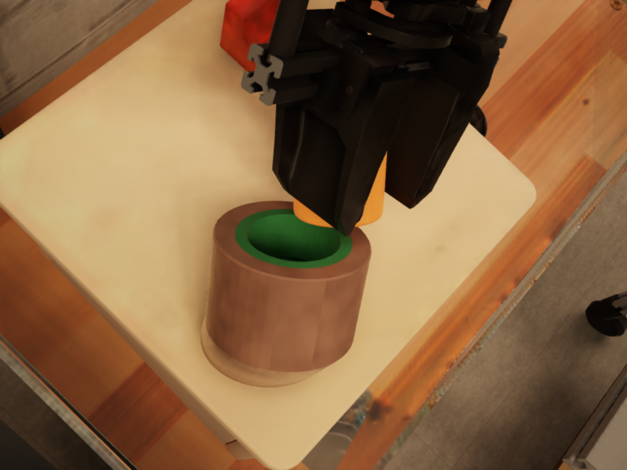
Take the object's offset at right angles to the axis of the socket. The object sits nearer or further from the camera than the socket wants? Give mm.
Further, 8.7 mm.

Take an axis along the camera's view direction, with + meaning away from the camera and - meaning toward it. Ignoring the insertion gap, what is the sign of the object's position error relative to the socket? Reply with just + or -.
+

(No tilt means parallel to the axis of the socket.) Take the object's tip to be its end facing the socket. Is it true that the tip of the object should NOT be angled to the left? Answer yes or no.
no

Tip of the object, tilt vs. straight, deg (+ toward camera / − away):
7.6°

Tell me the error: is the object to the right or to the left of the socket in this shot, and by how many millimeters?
To the right, 11.7 millimeters

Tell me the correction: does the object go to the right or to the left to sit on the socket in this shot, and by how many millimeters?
To the left, 11.7 millimeters
